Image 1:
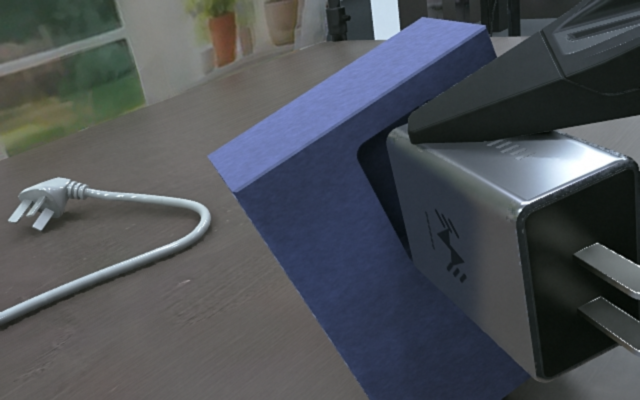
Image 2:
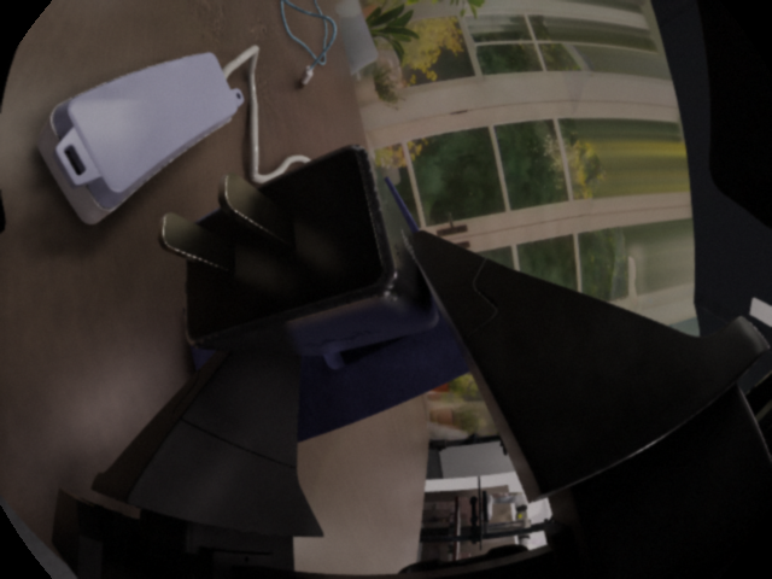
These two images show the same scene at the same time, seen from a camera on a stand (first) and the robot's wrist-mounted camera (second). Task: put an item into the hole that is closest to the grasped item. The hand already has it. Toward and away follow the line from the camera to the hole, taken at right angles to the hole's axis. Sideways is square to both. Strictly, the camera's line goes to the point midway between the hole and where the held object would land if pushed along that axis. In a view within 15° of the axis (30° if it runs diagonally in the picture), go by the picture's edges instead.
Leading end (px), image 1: (444, 187)
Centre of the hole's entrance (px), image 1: (425, 184)
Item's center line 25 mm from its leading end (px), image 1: (501, 223)
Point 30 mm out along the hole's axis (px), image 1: (487, 222)
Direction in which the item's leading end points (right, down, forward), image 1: [-0.34, -0.35, 0.87]
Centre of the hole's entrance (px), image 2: (366, 311)
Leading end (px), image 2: (365, 301)
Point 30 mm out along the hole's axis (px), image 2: (331, 297)
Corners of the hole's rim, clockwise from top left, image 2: (304, 304), (403, 250), (439, 319), (330, 372)
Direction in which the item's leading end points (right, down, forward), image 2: [0.27, 0.21, 0.94]
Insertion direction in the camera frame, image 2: [0.25, 0.20, 0.95]
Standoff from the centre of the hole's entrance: 12.6 mm
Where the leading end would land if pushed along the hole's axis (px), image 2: (376, 307)
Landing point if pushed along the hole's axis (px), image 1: (420, 173)

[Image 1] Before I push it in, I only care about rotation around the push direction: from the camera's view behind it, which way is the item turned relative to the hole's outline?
Clockwise

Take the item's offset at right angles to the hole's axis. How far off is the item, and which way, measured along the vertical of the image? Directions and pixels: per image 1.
2.1 mm toward the top

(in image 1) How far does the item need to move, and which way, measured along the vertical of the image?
2.1 mm toward the bottom

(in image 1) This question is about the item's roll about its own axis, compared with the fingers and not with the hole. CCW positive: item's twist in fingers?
-5°

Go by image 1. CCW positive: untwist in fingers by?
+5°

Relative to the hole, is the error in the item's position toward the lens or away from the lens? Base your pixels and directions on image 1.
Toward the lens

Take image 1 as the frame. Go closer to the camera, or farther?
Farther.

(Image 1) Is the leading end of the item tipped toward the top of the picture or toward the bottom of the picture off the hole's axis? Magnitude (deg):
1° up

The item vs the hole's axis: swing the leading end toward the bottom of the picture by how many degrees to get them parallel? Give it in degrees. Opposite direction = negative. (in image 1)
1

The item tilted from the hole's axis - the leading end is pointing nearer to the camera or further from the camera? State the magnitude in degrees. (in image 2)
1° nearer
